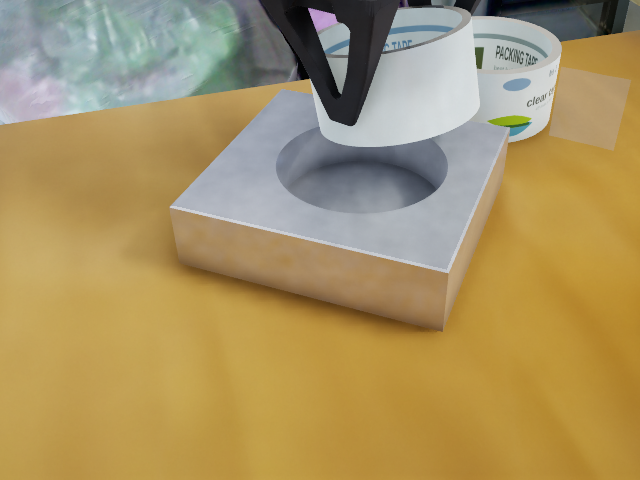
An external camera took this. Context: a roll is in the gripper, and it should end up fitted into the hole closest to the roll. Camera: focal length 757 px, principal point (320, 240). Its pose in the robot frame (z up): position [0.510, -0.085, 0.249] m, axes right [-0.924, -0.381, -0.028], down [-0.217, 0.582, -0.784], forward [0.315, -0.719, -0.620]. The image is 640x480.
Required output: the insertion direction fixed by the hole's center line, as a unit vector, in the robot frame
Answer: [0.00, 0.00, -1.00]
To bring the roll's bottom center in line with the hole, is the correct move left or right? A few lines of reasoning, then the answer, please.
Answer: Bottom at (398, 113), hole at (361, 162)
Gap along the axis ≈ 14.6 mm
Pushed straight in, it lands at (397, 137)
Its miss has a component of 35.6 px right
Scale that way ≈ 1.89 px/mm
Offset = 35.6 / 1.89 = 18.8 mm
Answer: Left
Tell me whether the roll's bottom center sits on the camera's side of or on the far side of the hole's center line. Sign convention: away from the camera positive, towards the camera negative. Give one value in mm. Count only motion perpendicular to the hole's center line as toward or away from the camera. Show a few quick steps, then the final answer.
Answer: Bottom at (398, 113), hole at (361, 162)
Gap along the axis ≈ 14.6 mm
Pushed straight in, it lands at (397, 137)
Its miss has a component of 26.0 px away from the camera
Scale that way ≈ 0.99 px/mm
Offset = 26.0 / 0.99 = 26.3 mm
Answer: 26.3
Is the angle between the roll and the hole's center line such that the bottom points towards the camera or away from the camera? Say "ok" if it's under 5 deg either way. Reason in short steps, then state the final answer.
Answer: If it were straight, the roll would be seen about 61° from end-on
It's seen about 70° from end-on
Its top leans 70 - 61 = 9° away from the camera, so its bottom points towards the camera
Answer: Towards
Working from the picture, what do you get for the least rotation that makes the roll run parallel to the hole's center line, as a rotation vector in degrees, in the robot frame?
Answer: [-5, -12, 0]
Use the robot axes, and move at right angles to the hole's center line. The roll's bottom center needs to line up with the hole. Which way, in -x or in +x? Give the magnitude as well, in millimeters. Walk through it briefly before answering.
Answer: Move right ≈ -18.8 mm, along [-0.95, -0.31, 0.00]
Move away from the camera ≈ -26.2 mm, along [0.31, -0.95, 0.00]
x: -18.8 × -0.95 + -26.2 × 0.31 = 9.7 mm
Answer: +x, 9.7 mm
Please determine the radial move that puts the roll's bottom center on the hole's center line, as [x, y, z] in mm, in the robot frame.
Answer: [9.8, 30.8, 0.0]
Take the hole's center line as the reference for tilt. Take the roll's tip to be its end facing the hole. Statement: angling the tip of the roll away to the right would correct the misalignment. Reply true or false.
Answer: false
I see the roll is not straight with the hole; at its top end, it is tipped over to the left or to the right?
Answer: It is tipped to the left.
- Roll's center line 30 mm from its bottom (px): (390, 58)
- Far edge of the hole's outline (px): (363, 120)
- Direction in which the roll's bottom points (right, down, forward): [0.19, 0.86, 0.48]
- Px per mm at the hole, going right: 1.9
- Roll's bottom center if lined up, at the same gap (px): (361, 138)
